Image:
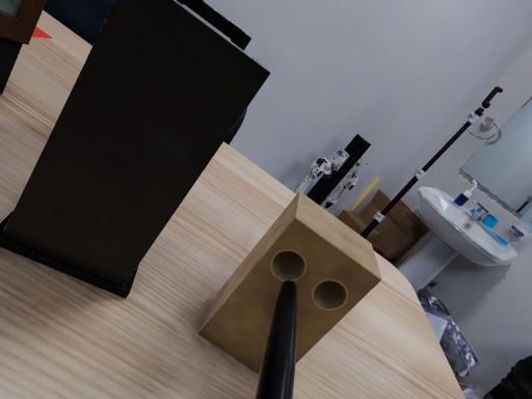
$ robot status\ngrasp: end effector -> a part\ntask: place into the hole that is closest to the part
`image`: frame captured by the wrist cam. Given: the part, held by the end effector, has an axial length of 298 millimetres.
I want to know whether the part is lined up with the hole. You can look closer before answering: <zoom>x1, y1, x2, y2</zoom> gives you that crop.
<zoom>230, 220, 350, 340</zoom>
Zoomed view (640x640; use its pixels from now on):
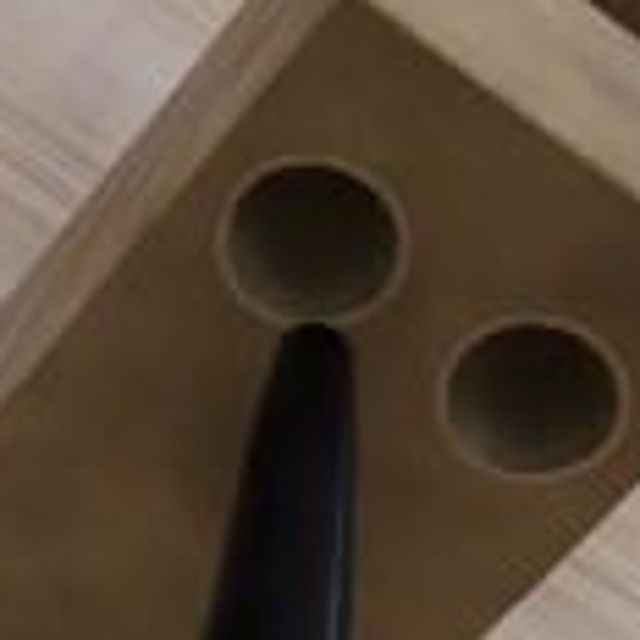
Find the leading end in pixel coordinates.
(315, 348)
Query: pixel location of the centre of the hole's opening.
(311, 243)
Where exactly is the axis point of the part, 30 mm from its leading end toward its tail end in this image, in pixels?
(285, 570)
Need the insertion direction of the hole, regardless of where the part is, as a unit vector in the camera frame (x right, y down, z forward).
[0.13, -0.33, 0.93]
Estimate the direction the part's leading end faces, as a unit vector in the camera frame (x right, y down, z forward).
[0.13, -0.33, 0.94]
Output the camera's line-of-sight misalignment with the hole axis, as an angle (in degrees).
30°
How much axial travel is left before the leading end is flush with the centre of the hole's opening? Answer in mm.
6.3 mm
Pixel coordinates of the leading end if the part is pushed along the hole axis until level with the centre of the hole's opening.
(320, 310)
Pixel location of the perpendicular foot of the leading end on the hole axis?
(305, 280)
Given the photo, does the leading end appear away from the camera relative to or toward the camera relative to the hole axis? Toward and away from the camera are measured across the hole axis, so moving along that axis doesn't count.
away
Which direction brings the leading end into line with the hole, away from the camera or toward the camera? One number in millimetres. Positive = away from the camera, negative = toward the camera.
-6.6
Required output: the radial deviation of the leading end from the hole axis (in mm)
6.8 mm
